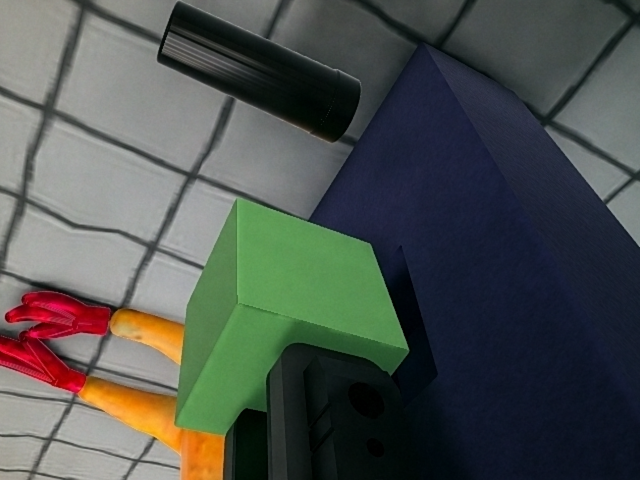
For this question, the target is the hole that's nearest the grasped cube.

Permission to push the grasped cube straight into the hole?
Not yet. Twist the grasped cube 6° clockwise, as seen from its tail end. Then push it straight in.
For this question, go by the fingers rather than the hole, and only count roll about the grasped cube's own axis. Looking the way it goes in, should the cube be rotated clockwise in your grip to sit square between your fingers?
Yes
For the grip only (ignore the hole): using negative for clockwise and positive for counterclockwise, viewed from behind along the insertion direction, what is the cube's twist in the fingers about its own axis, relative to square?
7°
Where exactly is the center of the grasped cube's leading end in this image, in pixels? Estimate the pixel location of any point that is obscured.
(352, 344)
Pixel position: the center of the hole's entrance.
(373, 351)
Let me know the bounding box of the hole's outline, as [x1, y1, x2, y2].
[329, 244, 438, 467]
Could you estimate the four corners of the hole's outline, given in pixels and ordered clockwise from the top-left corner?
(401, 244), (438, 375), (343, 467), (329, 335)
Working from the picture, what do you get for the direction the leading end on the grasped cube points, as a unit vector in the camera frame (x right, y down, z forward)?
[0.89, 0.30, 0.35]
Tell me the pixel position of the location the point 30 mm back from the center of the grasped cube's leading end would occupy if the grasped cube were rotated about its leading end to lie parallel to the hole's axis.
(232, 308)
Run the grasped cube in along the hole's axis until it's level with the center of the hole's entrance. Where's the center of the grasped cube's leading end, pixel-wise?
(372, 350)
